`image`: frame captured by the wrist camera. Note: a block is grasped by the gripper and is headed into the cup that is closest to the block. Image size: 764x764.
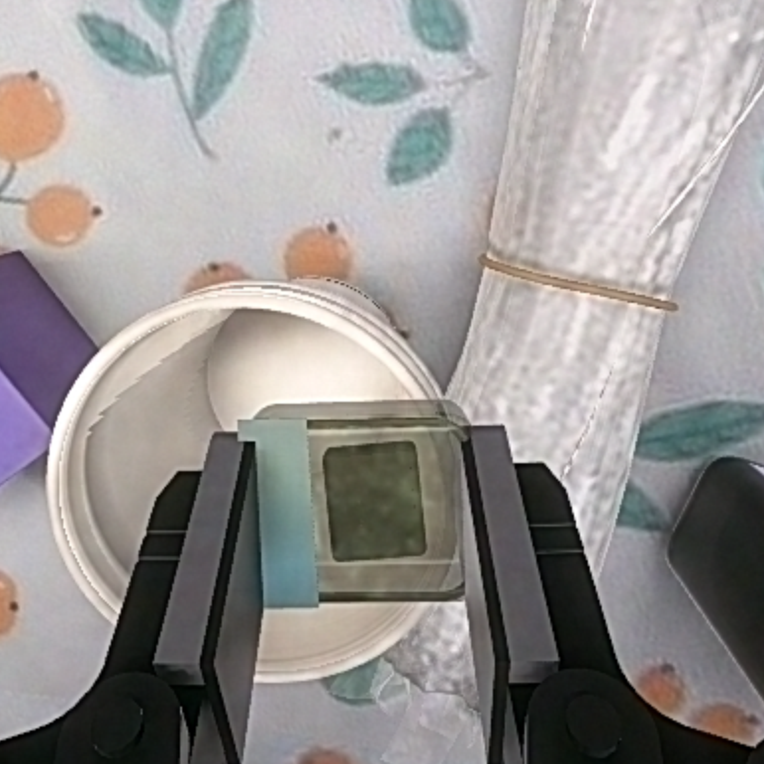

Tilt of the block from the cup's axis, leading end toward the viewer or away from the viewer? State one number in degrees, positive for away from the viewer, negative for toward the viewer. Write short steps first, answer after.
If it were straight, the block would be seen about 23° from end-on
It's seen about 18° from end-on
Its rear end leans 23 - 18 = 5° toward the viewer, so its leading end points away from the viewer
Final answer: 5
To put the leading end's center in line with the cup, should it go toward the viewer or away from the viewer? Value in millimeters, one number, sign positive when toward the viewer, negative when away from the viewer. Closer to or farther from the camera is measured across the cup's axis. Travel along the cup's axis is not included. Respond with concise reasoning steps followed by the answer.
Leading end at [363, 481], cup at [250, 498]
Gap along the axis ≈ 12.7 mm
Pushed straight in, it lands at [366, 453]
Its miss has a component of 78.1 px toward the viewer
Scale that way ≈ 5.31 px/mm
Offset = 78.1 / 5.31 = 14.7 mm
Final answer: -14.7
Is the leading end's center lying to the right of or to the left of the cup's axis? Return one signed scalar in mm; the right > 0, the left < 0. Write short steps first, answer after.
Leading end at [363, 481], cup at [250, 498]
Gap along the axis ≈ 12.7 mm
Pushed straight in, it lands at [366, 453]
Its miss has a component of 98.6 px to the right
Scale that way ≈ 5.57 px/mm
Offset = 98.6 / 5.57 = 17.7 mm
Final answer: 17.7
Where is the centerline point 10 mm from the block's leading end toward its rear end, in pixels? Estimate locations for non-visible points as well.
[360, 503]
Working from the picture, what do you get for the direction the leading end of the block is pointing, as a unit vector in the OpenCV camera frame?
[0.07, -0.03, 1.00]
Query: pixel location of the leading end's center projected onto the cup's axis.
[235, 530]
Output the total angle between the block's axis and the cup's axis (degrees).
5 degrees
